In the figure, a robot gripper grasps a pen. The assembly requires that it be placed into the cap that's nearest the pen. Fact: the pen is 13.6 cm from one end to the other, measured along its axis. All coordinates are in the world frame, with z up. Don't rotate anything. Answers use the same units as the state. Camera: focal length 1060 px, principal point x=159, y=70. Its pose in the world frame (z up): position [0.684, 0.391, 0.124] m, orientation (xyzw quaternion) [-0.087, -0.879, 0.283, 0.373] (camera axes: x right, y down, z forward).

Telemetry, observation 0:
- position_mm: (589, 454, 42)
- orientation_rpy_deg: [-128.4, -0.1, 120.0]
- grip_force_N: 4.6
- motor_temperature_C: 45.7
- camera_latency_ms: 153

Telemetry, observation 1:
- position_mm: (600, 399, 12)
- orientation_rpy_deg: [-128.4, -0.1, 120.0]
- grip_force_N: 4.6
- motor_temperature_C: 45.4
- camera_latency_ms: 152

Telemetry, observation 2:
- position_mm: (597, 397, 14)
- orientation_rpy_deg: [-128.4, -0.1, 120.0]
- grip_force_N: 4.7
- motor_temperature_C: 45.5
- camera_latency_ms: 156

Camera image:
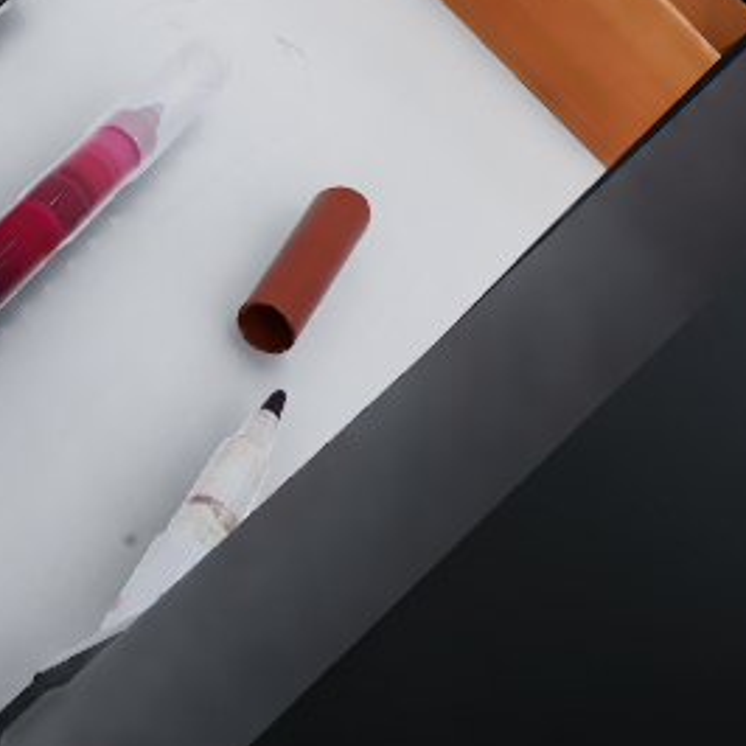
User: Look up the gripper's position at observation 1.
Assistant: (600, 399, 12)
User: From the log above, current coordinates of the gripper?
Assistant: (597, 397, 14)
